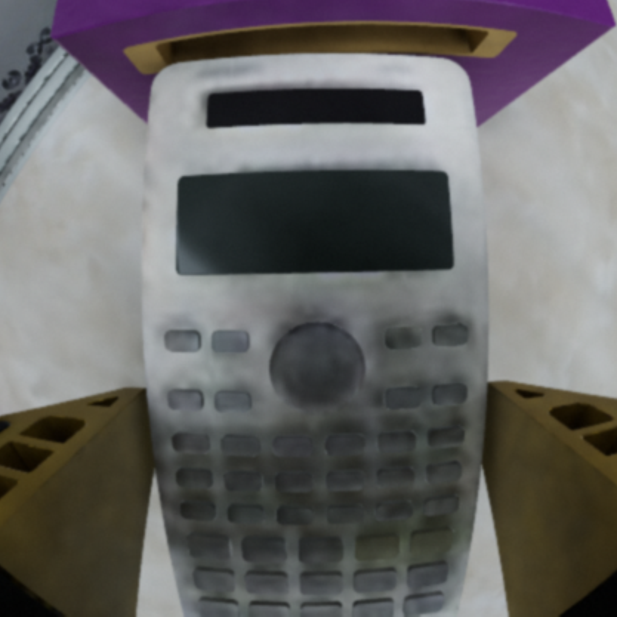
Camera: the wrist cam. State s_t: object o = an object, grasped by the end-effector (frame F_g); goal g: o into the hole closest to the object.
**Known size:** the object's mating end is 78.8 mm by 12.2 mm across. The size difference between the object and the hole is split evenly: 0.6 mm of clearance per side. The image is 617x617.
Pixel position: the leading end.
(310, 63)
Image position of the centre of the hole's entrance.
(326, 39)
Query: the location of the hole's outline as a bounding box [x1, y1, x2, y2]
[153, 30, 491, 68]
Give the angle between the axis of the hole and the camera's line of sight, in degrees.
59.7 degrees
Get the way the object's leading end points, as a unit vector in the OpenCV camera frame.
[-0.02, -1.00, 0.08]
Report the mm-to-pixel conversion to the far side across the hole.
2.0
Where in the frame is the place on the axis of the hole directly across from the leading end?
(327, 49)
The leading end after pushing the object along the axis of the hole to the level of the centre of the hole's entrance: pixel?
(309, 54)
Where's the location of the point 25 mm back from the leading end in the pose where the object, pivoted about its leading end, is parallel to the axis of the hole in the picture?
(318, 157)
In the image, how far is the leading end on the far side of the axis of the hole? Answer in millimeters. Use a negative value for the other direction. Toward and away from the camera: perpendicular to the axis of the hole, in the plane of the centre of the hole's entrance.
7
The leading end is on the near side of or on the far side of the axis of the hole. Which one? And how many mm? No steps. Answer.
far side, 7 mm
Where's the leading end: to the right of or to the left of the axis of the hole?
left
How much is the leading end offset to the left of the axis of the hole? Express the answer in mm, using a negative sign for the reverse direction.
5
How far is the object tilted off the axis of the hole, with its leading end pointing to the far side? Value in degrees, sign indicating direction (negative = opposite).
4.8
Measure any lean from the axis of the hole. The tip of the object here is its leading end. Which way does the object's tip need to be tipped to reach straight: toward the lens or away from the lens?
Toward the lens, by 4.8°.
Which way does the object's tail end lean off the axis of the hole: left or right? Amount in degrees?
left, 3.1 degrees
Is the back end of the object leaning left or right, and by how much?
Left, 3.1°
